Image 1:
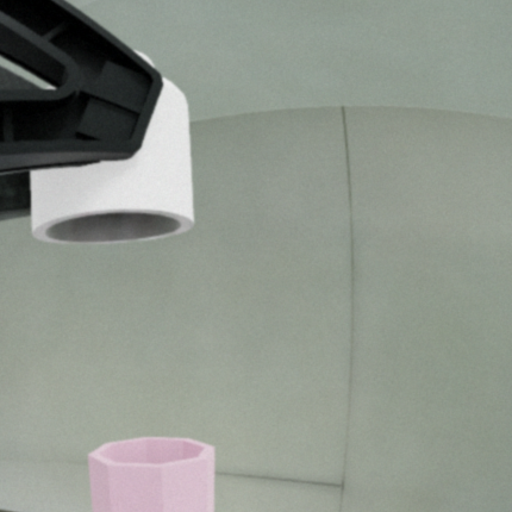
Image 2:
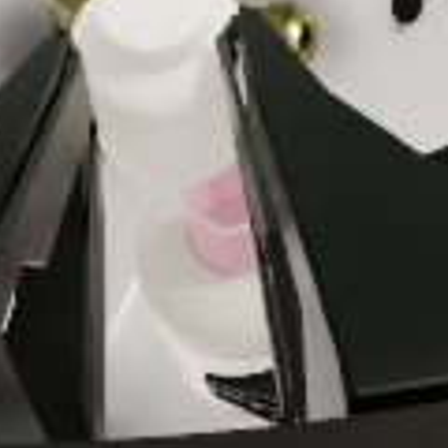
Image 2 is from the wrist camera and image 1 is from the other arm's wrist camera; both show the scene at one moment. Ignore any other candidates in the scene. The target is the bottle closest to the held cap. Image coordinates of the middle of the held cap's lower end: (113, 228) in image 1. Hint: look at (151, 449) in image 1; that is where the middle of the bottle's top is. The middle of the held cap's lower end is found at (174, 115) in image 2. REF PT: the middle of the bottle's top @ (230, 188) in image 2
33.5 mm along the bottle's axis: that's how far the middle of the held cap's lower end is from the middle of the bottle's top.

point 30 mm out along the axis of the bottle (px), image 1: (143, 242)
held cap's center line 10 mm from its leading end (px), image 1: (110, 169)
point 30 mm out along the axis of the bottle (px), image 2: (216, 106)
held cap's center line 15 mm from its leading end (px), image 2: (162, 62)
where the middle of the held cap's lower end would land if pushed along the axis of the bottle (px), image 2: (196, 206)
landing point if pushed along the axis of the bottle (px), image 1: (122, 443)

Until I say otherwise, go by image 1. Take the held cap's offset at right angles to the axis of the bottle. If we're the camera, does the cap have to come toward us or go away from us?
toward us

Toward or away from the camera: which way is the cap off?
Away from the camera

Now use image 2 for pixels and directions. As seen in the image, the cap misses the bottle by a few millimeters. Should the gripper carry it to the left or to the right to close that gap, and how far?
To the right, 6.5 mm

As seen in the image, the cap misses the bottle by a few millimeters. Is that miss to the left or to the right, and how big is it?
To the left, 6.5 mm
